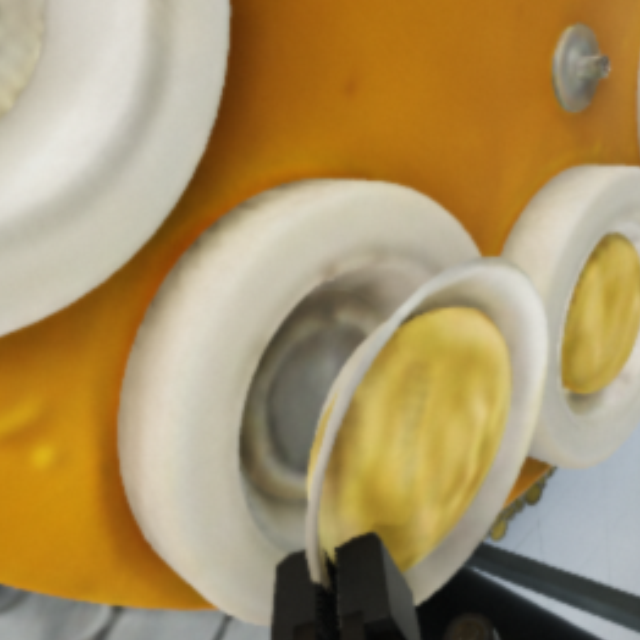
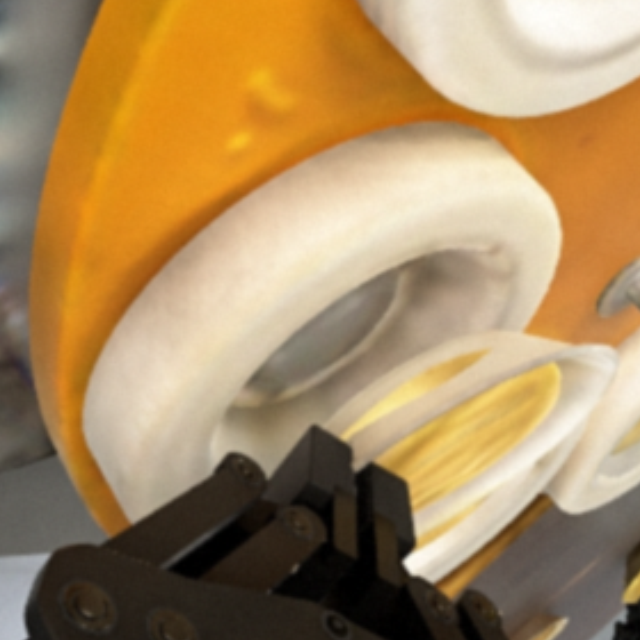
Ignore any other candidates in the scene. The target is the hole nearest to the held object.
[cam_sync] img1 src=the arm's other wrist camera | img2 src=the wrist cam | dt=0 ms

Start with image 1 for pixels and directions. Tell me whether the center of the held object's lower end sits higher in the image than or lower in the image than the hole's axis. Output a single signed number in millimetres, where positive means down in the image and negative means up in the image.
-1.1
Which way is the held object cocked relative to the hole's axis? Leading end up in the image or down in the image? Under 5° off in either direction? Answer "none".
none
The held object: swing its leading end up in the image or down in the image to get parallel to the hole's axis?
Down
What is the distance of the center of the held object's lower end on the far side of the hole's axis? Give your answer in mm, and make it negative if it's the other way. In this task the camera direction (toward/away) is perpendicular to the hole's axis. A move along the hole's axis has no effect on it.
-6.6
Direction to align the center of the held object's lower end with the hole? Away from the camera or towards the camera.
Away
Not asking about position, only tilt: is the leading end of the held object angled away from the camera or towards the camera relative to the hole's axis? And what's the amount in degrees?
Towards, 6°
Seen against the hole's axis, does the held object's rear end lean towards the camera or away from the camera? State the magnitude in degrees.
Away, 6°
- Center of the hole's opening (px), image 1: [366, 414]
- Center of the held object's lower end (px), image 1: [392, 418]
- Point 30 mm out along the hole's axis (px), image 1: [474, 457]
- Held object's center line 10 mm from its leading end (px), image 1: [430, 437]
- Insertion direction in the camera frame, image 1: [-0.68, -0.21, 0.71]
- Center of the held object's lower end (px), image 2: [413, 402]
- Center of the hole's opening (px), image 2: [365, 375]
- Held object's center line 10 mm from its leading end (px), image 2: [439, 447]
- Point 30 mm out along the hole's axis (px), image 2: [453, 496]
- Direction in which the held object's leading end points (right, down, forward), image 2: [-0.49, -0.73, 0.48]
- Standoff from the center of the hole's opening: 12.6 mm
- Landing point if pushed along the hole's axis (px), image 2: [377, 353]
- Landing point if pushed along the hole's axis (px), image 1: [350, 402]
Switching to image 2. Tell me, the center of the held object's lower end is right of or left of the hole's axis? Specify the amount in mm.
Right, 4.4 mm
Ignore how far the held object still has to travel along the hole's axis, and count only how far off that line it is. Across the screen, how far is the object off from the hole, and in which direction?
4.4 mm to the right
